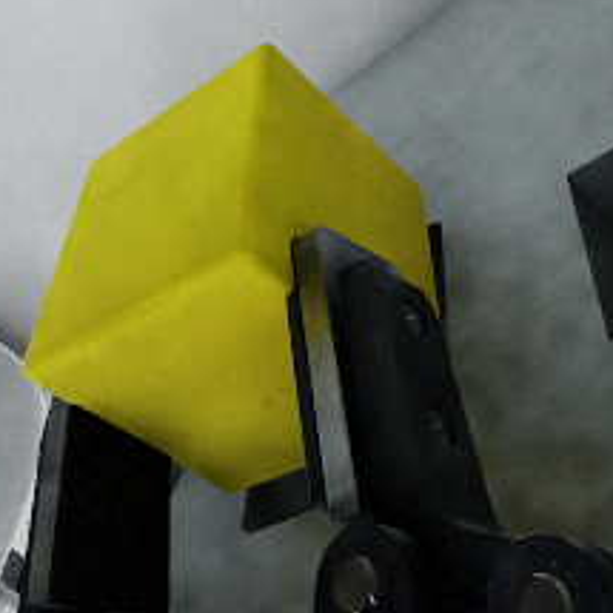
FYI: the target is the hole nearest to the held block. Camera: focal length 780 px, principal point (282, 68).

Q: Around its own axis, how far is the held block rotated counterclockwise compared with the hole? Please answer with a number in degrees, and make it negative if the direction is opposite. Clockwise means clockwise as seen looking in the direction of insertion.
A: +1

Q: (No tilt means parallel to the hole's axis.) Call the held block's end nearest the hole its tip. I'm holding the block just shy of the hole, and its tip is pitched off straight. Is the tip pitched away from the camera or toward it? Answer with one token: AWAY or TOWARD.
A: AWAY

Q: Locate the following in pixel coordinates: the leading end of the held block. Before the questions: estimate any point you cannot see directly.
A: (333, 334)

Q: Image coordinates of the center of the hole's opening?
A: (346, 369)

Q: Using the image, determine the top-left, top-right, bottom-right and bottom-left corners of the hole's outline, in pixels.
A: (275, 315), (441, 217), (455, 453), (239, 539)

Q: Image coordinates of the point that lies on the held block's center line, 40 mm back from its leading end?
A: (189, 226)

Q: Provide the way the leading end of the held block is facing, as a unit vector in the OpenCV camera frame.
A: [0.66, 0.62, 0.43]

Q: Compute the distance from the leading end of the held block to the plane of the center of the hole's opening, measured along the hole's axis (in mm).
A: 6.8 mm

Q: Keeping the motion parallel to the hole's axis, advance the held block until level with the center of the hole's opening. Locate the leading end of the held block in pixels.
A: (357, 352)

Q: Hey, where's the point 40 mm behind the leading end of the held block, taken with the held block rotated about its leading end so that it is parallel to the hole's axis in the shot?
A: (178, 220)
